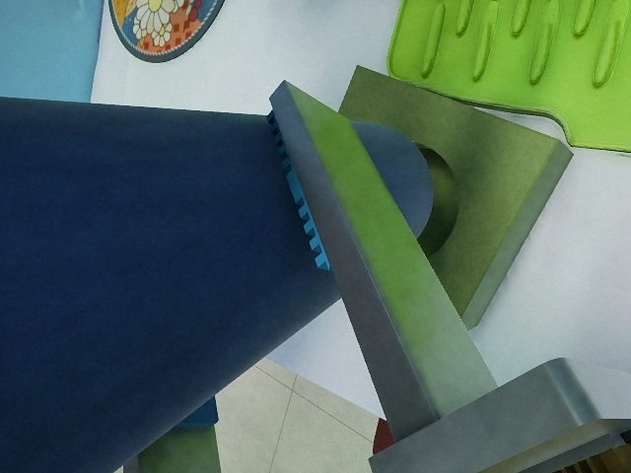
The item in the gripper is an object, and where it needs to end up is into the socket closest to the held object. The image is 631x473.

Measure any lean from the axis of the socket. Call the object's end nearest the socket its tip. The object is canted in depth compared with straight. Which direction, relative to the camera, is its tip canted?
Away from the camera

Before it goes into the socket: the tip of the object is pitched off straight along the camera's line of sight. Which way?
Away from the lens

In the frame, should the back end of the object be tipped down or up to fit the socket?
up

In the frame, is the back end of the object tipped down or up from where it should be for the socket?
down

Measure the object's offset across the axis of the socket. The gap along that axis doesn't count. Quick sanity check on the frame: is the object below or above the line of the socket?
Above

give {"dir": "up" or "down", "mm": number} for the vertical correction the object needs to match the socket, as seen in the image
{"dir": "down", "mm": 3.7}

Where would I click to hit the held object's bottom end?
(366, 192)

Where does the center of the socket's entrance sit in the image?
(397, 203)

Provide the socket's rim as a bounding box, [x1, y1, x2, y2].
[343, 140, 459, 265]

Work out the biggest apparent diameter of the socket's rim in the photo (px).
125 px

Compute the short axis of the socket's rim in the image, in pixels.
114 px

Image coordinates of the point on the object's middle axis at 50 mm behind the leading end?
(319, 206)

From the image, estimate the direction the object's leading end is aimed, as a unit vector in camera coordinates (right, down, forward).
[0.44, -0.19, 0.88]

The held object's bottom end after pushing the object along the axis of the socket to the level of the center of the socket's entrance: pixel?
(397, 196)

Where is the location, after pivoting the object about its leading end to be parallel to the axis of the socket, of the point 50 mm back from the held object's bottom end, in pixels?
(302, 184)
